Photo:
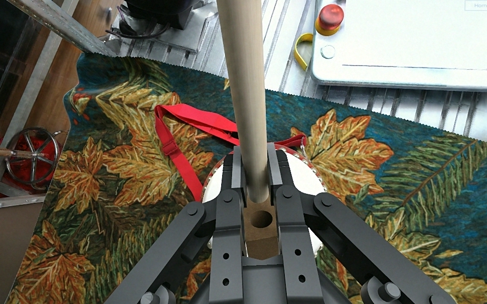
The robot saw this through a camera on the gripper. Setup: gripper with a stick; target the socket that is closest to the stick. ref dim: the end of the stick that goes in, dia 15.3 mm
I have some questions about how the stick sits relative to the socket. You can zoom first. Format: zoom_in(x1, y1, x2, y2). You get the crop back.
zoom_in(220, 120, 350, 250)
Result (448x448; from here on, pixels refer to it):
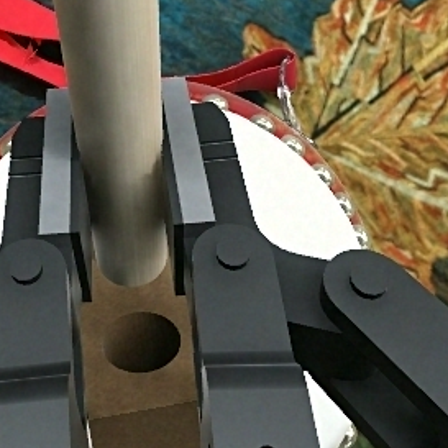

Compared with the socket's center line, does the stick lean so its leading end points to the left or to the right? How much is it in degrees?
1 deg left

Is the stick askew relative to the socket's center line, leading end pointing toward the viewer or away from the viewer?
Away
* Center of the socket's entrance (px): (140, 340)
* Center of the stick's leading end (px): (131, 260)
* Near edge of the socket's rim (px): (144, 372)
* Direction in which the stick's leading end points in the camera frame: [0.11, 0.75, 0.65]
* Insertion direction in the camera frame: [0.13, 0.88, 0.46]
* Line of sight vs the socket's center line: 44 deg
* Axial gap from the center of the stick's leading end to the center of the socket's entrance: 24.6 mm
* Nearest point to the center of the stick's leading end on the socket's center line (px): (130, 258)
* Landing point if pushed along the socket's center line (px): (141, 343)
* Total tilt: 14 deg
